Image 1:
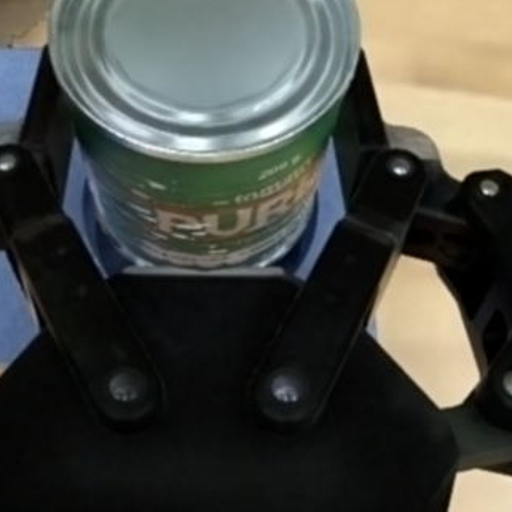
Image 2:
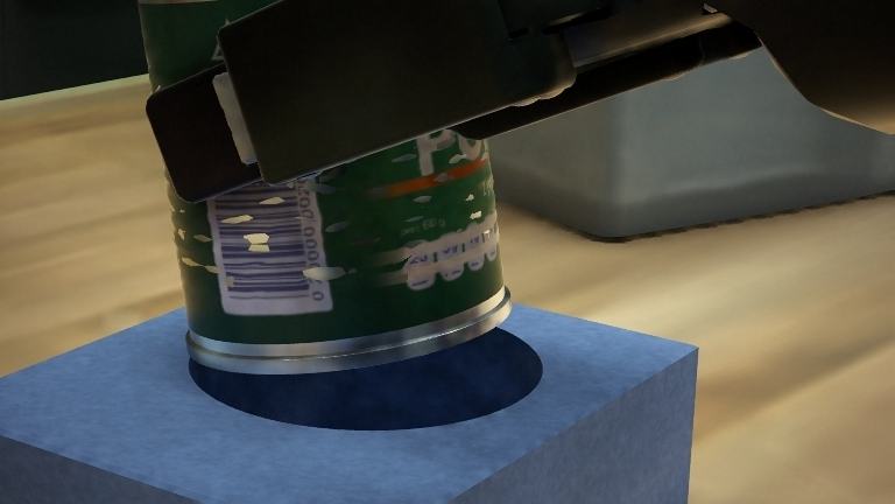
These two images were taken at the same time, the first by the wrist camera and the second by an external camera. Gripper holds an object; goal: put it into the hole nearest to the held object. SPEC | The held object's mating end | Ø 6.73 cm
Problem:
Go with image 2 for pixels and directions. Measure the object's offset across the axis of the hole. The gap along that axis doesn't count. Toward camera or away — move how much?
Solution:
3.5 mm toward the camera.
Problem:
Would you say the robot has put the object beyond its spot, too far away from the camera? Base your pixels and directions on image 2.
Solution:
Yes
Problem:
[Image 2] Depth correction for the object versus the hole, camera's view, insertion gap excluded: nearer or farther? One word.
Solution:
nearer
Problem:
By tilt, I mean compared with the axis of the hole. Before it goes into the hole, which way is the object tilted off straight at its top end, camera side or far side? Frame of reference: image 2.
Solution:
Far side
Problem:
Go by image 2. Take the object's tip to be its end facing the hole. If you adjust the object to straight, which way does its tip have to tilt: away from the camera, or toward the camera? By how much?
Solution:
Away from the camera, 5 degrees
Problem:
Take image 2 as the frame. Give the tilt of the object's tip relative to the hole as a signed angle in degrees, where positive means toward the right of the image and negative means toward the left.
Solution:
+8°
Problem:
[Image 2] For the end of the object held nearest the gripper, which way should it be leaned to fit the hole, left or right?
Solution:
right
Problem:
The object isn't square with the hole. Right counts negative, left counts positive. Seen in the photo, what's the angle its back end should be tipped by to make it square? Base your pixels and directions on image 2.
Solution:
-8°
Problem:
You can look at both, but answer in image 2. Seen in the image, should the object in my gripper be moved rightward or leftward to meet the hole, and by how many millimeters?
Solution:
Rightward, 3.5 mm
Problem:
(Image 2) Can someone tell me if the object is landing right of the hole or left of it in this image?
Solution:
It's landing left of it.
